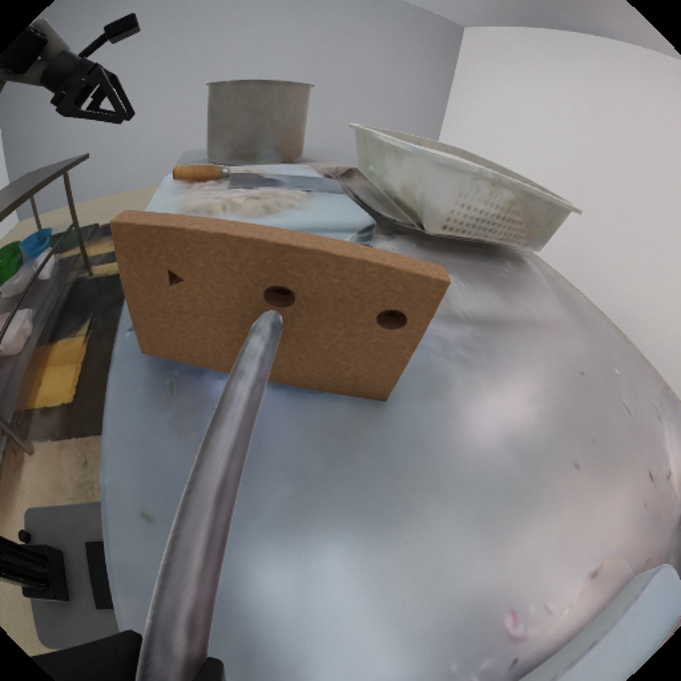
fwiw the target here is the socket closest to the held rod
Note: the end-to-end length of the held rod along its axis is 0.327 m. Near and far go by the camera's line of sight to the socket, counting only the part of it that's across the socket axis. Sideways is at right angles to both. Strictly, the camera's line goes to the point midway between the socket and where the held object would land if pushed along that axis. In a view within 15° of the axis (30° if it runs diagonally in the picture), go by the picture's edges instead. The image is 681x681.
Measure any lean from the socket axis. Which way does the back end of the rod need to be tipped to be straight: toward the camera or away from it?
The back end needs to be tipped away from the camera.
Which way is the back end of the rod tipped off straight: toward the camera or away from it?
The back end is tipped toward the camera.
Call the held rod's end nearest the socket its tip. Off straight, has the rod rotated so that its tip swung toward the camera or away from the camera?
Away from the camera
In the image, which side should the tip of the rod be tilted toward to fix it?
Left
